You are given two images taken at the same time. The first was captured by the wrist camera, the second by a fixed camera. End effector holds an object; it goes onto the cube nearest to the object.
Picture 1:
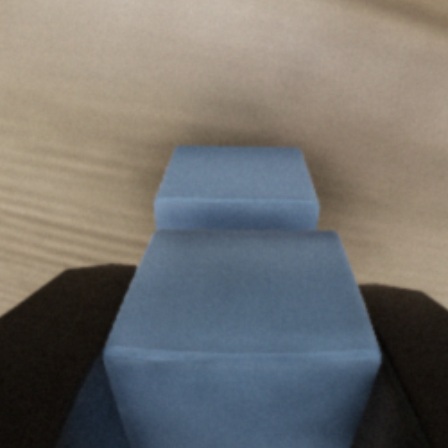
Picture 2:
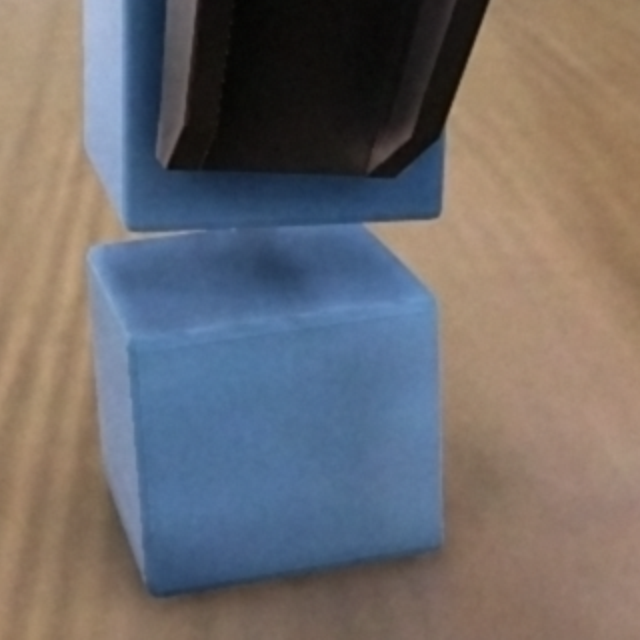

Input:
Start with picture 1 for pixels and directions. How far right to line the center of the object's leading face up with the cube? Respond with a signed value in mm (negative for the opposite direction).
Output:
-2.1

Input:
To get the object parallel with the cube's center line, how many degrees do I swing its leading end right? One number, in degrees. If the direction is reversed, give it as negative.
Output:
0

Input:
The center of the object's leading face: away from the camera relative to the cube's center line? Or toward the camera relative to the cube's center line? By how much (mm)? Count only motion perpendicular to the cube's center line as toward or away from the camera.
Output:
0.4 mm toward

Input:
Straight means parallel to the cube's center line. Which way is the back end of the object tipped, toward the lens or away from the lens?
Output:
Toward the lens

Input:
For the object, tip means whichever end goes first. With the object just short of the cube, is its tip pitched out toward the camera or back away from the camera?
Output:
Back away from the camera
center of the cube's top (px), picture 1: (234,268)
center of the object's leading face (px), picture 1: (245,301)
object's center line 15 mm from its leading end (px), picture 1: (244,365)
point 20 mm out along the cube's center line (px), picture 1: (229,351)
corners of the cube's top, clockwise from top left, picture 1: (150,200), (321,204), (304,322), (164,317)
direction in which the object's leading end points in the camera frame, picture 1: [0.03, -0.38, 0.93]
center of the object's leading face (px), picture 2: (251,181)
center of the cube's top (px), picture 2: (250,265)
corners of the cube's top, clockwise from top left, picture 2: (84,241), (354,205), (441,293), (124,338)
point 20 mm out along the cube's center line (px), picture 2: (235,63)
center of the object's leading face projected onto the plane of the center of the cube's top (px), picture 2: (258,271)
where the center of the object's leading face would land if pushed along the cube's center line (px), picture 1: (245,267)

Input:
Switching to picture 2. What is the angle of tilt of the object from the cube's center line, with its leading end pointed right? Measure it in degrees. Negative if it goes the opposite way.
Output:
-5

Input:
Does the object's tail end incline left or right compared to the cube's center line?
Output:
right
